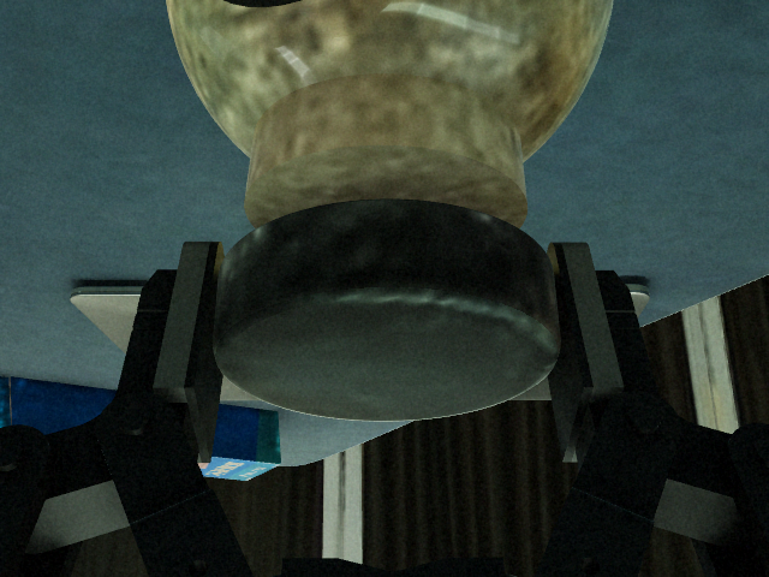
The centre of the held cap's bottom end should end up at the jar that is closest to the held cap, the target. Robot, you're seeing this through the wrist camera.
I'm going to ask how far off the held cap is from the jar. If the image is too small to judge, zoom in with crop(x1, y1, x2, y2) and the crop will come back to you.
crop(130, 0, 600, 470)
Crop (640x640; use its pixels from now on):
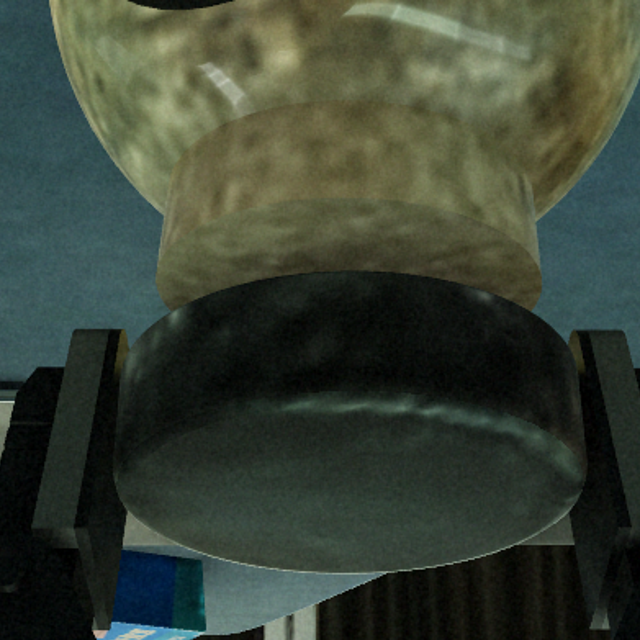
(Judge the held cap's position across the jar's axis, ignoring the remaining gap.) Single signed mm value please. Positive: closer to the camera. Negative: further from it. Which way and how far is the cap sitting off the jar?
-7
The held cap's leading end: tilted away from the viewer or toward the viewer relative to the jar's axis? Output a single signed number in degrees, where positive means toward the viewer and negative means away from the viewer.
-7
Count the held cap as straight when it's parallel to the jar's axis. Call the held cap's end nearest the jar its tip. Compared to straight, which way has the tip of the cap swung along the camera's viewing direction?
Away from the camera
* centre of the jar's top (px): [349, 293]
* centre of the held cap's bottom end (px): [349, 392]
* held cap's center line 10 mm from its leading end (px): [349, 456]
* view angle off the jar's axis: 65°
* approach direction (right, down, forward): [0.01, -0.94, 0.35]
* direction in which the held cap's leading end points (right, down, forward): [-0.01, -0.89, 0.46]
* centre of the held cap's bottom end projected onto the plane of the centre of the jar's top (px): [350, 314]
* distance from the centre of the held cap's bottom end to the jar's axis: 7 mm
